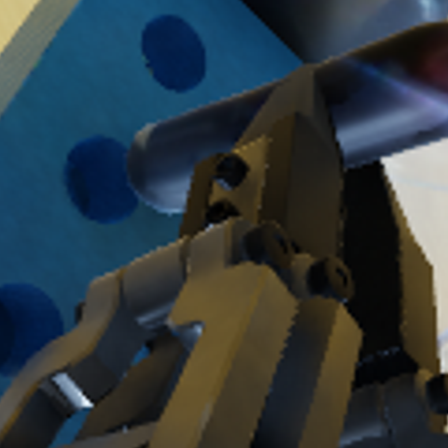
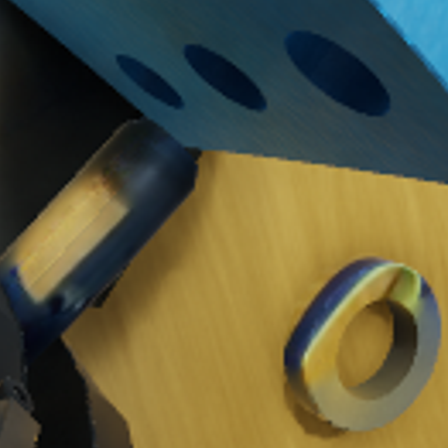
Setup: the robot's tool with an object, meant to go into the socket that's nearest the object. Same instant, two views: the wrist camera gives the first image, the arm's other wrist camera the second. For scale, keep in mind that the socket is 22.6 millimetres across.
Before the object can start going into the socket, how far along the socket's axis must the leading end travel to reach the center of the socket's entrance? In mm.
19.5 mm
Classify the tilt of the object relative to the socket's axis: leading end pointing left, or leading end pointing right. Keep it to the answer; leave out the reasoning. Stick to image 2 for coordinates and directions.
Right
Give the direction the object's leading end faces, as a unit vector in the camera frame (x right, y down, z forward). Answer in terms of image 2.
[0.68, -0.73, -0.07]
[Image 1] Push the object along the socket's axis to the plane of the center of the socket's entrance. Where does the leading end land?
[105, 186]
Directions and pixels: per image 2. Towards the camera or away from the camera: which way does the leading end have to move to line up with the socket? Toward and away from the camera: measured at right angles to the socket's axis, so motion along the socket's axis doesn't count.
Away
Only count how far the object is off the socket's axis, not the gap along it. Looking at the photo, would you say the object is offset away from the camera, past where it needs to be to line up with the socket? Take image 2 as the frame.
No
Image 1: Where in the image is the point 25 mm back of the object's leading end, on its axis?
[230, 148]
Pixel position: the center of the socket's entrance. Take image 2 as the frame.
[224, 78]
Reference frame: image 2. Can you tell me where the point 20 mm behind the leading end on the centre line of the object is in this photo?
[108, 211]
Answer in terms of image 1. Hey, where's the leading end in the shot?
[151, 172]
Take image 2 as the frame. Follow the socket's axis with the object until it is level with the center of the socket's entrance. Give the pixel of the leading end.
[223, 74]
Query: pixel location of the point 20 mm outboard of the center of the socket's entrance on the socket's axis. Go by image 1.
[151, 164]
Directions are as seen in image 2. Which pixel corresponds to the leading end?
[171, 143]
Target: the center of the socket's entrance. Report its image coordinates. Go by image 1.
[104, 179]
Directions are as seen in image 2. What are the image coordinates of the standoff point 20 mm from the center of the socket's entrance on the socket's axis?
[171, 148]
